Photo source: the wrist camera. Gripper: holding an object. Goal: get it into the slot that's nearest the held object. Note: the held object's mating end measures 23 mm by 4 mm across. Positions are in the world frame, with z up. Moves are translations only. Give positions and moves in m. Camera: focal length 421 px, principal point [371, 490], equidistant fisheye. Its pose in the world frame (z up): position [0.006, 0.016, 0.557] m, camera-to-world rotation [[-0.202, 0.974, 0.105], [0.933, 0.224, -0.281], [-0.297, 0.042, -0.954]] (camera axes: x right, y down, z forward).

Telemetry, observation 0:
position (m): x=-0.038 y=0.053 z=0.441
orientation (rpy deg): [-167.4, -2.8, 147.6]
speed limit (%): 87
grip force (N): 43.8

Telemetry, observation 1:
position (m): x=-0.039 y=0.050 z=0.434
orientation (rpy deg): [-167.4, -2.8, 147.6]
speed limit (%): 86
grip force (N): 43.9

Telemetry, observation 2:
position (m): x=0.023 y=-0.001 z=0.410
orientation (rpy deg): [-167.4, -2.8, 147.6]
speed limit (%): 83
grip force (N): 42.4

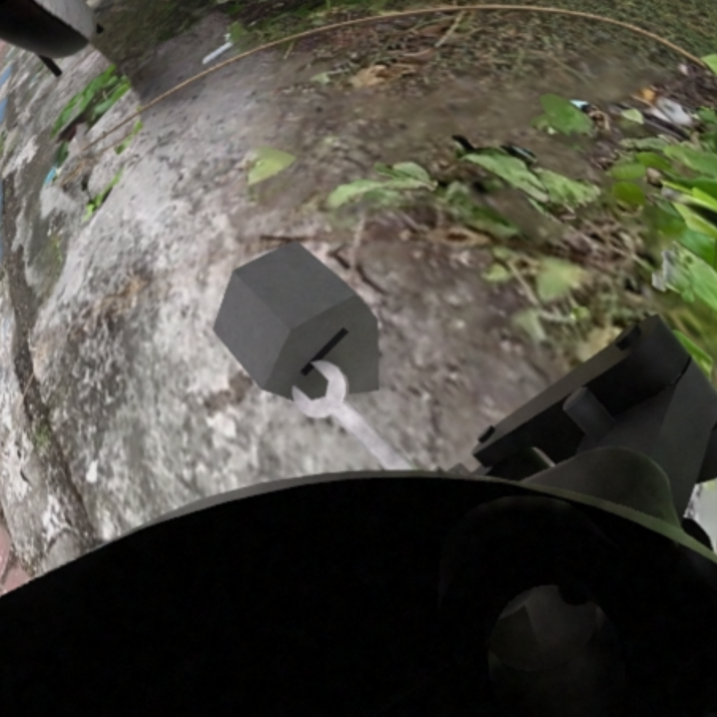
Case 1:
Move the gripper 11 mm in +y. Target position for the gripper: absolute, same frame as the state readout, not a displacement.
x=0.023 y=0.010 z=0.410
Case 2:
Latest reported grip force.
42.4 N
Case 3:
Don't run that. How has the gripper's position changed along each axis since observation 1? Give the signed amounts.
x=0.062 y=-0.051 z=-0.024
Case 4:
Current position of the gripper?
x=0.023 y=-0.001 z=0.410
